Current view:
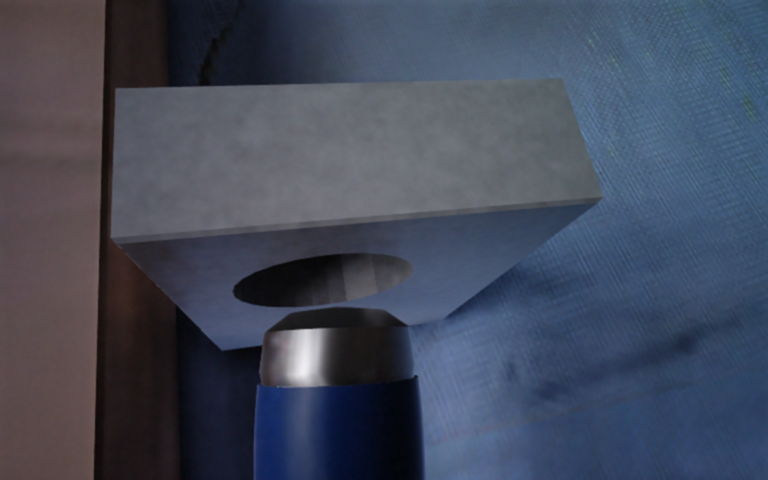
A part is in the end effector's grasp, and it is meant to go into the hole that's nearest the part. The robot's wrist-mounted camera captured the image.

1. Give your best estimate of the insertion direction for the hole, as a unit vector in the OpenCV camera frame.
[-0.16, -0.93, 0.34]

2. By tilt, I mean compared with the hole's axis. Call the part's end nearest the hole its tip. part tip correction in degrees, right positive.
-6

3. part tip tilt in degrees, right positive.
6

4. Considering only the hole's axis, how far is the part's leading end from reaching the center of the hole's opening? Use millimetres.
4.6 mm

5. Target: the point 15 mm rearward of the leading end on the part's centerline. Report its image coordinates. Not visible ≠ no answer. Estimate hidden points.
(339, 398)

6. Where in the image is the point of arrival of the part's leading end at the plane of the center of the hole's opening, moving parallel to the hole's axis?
(334, 280)

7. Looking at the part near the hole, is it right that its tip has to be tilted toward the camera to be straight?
No

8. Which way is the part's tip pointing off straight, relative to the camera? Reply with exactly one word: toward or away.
toward

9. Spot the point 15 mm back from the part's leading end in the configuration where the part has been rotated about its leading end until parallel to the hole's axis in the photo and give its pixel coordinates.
(349, 397)

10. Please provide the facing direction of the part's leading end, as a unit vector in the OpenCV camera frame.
[-0.04, -0.98, 0.21]

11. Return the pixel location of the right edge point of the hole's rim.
(412, 272)

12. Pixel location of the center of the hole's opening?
(325, 284)

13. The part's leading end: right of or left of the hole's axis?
Right

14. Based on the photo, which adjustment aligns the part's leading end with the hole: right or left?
Left

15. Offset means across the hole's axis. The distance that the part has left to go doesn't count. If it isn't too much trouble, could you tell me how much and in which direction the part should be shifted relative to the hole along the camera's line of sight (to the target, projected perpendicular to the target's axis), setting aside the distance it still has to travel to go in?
1.5 mm away from the camera

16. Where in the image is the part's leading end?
(337, 306)
